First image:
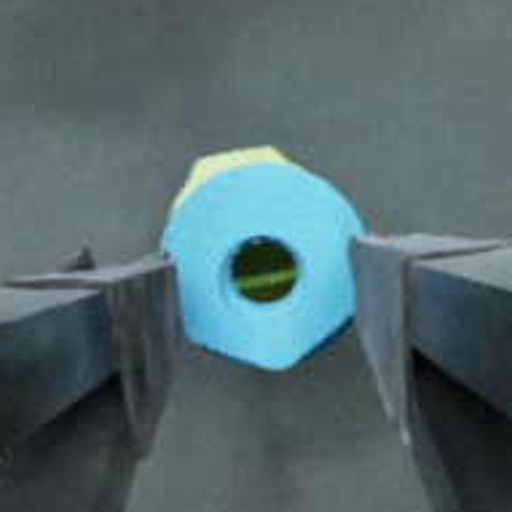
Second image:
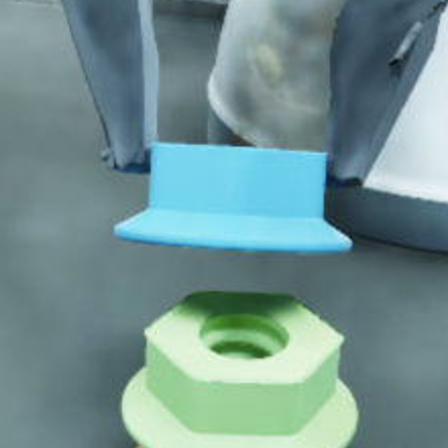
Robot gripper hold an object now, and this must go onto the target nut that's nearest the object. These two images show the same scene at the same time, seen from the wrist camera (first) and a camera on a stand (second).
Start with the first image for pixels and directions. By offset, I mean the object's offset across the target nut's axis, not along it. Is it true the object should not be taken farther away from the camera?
No
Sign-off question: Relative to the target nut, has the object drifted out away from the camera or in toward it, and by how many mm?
In toward the camera, 13.0 mm
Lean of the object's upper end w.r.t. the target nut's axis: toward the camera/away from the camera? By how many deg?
toward, 22.5°
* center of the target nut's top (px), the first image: [245, 211]
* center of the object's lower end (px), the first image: [264, 266]
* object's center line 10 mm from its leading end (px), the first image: [263, 276]
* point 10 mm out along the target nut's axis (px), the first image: [239, 191]
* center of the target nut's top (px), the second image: [244, 334]
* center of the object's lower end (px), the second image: [232, 244]
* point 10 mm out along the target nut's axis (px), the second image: [248, 269]
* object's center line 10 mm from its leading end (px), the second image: [236, 173]
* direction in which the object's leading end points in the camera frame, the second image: [-0.06, 0.98, 0.20]
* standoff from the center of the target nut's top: 7.5 mm
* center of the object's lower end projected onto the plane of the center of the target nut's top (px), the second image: [229, 290]
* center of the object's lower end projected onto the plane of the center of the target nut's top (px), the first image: [267, 277]
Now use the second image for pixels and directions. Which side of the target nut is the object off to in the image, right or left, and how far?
Left, 2.4 mm
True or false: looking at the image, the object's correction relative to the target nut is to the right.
True
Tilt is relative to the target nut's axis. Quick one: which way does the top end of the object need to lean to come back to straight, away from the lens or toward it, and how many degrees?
Toward the lens, 22.7°
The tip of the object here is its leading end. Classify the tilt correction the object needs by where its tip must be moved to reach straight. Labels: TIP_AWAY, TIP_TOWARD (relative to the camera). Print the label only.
TIP_AWAY
